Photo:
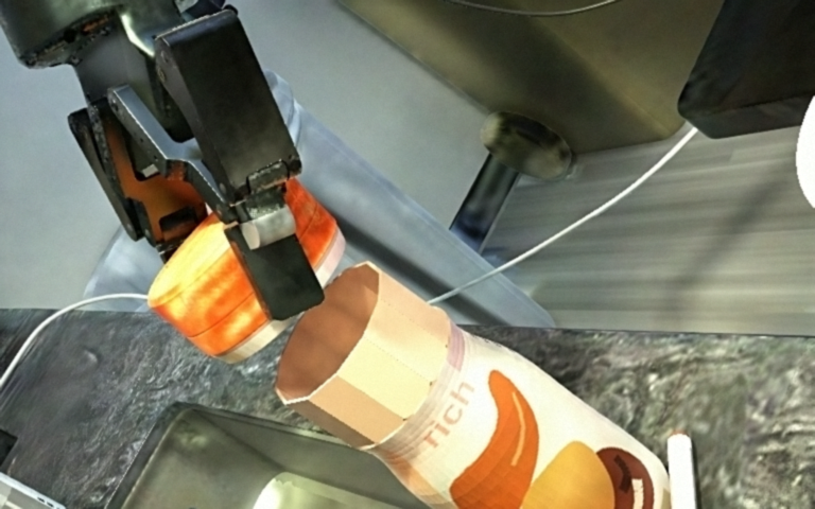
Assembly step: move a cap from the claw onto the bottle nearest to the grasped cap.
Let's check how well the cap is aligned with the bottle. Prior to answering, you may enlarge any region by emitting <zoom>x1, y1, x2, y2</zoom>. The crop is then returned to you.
<zoom>100, 140, 420, 460</zoom>
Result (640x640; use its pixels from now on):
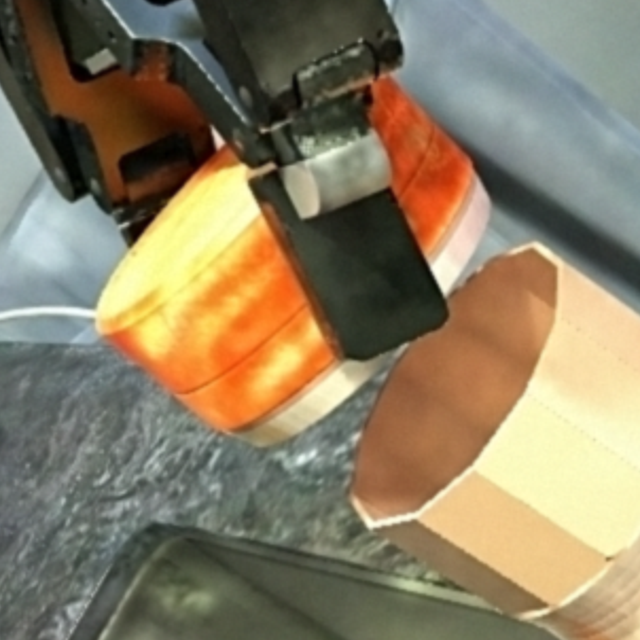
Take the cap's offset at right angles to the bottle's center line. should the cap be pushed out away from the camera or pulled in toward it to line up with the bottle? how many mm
pulled in toward the camera, 6.5 mm
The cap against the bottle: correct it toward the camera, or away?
toward the camera
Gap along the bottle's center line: 19.9 mm
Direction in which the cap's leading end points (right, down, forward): [0.68, 0.67, 0.29]
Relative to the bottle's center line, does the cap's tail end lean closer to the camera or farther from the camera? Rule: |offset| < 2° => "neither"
Farther
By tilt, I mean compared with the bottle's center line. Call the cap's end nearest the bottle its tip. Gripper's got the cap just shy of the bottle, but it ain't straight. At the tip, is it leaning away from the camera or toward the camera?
Toward
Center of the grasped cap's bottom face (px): [368, 316]
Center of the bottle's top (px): [454, 381]
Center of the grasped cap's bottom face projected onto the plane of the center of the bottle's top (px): [447, 369]
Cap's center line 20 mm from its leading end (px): [294, 246]
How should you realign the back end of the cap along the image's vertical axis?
Tilt it down
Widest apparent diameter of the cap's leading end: 345 px
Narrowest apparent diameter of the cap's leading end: 84 px
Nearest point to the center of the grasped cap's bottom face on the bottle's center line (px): [374, 327]
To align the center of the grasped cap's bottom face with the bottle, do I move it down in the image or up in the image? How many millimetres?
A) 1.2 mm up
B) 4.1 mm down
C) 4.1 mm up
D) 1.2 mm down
D
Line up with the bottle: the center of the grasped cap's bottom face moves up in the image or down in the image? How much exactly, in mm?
1.2 mm down
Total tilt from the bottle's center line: 11°
